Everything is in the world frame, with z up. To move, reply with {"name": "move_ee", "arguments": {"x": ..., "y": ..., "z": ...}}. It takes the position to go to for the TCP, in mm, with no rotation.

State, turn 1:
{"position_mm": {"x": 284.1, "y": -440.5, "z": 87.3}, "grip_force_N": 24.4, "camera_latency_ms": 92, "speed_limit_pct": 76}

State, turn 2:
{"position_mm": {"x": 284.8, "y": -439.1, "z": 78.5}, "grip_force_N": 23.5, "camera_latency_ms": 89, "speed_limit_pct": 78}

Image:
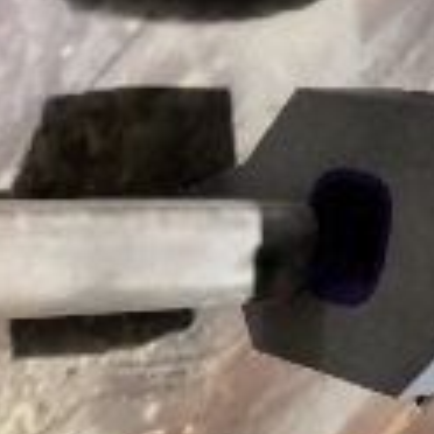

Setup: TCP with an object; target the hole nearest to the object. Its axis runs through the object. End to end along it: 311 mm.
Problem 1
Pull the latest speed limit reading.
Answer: 78%
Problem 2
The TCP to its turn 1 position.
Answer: {"name": "move_ee", "arguments": {"x": 284.1, "y": -440.5, "z": 87.3}}
